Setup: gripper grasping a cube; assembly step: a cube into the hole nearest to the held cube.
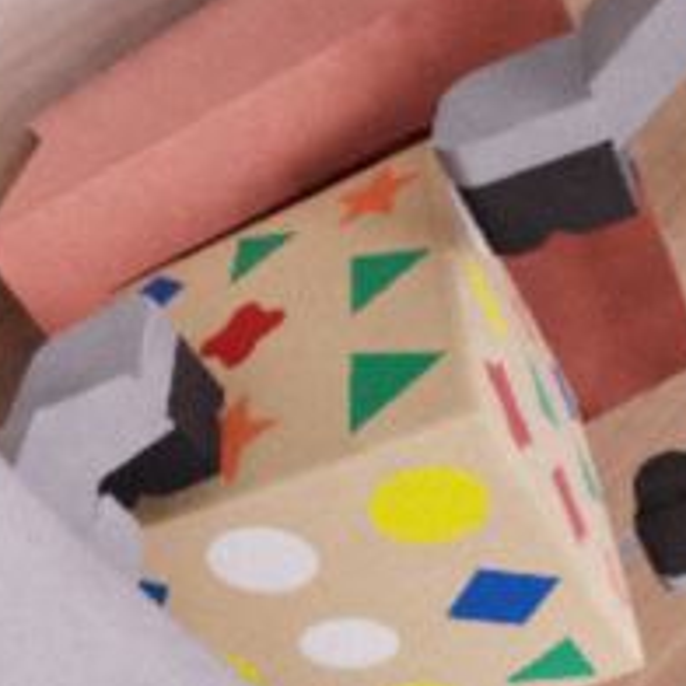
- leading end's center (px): (352, 347)
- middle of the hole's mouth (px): (349, 345)
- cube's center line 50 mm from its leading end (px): (350, 600)
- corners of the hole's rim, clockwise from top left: (109, 290), (429, 123), (563, 383), (284, 511)
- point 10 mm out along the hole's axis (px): (354, 379)
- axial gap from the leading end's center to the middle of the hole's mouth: 0.0045 m
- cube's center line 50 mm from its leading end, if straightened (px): (390, 579)
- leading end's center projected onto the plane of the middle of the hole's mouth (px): (350, 332)
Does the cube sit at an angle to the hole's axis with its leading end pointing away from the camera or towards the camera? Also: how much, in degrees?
towards, 3.9°
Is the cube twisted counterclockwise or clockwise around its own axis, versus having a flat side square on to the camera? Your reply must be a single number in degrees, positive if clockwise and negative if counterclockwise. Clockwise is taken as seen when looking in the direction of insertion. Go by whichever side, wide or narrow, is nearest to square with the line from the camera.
-28.6
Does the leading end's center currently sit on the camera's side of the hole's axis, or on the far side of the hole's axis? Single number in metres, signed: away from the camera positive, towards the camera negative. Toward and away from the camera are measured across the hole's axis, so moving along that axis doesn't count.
-0.0025
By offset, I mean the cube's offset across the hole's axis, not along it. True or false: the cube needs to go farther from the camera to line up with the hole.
True
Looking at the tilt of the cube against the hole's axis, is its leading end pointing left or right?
right
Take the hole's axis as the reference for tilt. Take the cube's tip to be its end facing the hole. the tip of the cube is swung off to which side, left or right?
right
